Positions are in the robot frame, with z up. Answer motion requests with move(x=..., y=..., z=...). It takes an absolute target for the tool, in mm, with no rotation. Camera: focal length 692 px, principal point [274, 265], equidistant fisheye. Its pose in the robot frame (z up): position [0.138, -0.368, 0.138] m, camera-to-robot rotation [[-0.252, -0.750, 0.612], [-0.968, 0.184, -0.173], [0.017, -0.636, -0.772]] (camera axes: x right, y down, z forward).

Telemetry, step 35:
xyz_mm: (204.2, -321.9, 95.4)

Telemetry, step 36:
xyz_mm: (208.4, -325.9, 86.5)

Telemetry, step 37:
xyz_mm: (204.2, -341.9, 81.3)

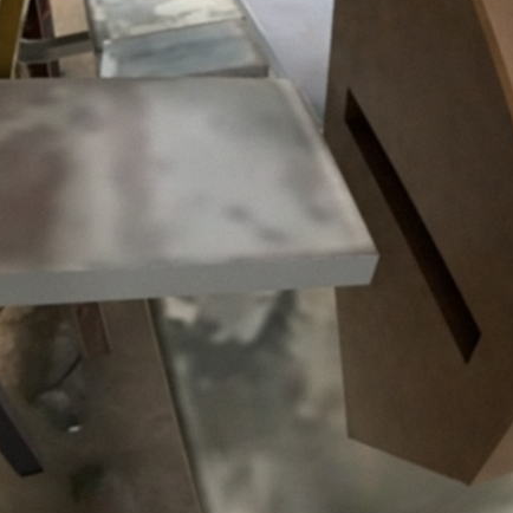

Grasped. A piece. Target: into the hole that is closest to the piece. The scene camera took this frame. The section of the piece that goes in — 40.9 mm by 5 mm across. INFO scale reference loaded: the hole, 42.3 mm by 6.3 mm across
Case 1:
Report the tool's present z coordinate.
81.3

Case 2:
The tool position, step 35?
(204.2, -321.9, 95.4)
